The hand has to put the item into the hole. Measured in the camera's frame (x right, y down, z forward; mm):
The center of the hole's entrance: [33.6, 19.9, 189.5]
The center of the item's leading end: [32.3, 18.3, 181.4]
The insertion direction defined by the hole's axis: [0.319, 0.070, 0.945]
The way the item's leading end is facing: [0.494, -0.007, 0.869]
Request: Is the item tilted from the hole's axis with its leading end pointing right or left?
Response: right
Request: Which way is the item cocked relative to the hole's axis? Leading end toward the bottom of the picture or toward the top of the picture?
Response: up
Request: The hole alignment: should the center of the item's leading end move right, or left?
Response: left
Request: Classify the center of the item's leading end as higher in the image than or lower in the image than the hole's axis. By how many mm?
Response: higher, 1 mm
